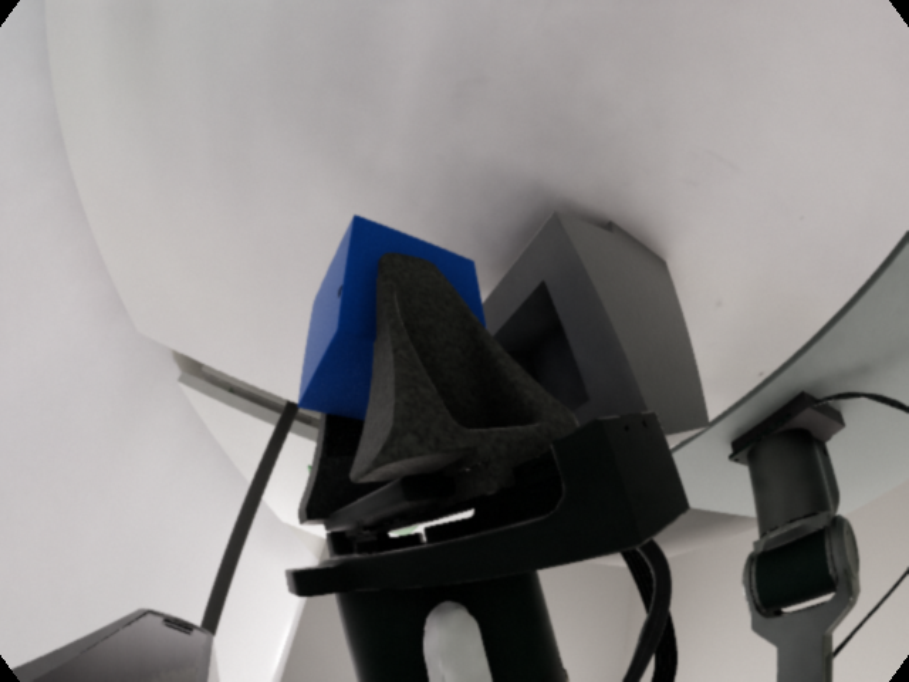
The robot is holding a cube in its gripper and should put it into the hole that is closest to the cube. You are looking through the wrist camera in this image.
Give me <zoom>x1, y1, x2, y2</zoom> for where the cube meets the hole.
<zoom>250, 100, 710, 560</zoom>
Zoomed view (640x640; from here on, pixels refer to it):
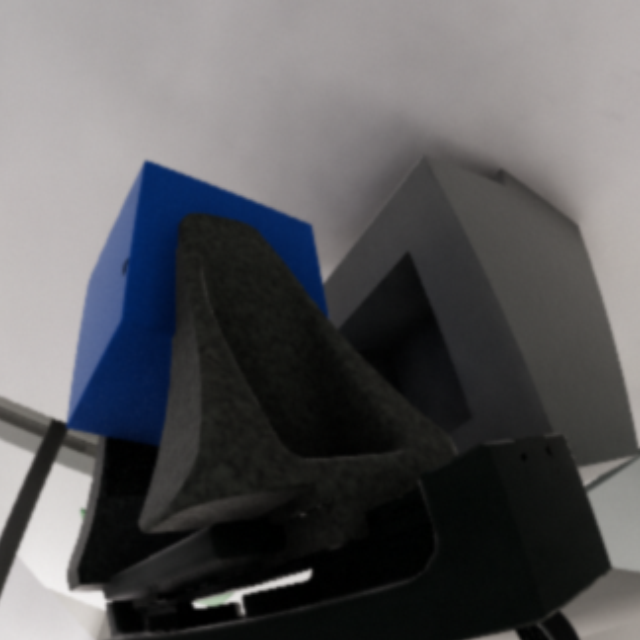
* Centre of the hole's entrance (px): (384, 375)
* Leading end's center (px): (275, 344)
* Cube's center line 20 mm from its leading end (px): (209, 326)
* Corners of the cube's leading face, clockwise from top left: (314, 224), (342, 378), (238, 460), (231, 322)
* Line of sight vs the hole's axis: 52.2°
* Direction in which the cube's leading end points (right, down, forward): [0.84, 0.25, 0.48]
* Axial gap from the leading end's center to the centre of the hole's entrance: 31 mm
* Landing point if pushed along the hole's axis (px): (366, 352)
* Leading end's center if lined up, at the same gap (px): (290, 370)
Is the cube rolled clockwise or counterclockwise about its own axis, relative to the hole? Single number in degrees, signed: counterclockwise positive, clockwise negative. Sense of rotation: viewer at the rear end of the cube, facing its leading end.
1.4
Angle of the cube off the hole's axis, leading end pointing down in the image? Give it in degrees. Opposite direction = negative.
9.7
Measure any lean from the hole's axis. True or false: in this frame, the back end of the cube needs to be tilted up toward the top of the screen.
False
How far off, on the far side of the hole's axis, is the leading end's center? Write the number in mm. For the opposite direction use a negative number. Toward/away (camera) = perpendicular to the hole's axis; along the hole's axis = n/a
10
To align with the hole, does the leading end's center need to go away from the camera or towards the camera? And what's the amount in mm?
10 mm towards
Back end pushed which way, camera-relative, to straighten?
Away from the camera.
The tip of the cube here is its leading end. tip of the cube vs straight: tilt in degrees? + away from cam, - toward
+2.7°
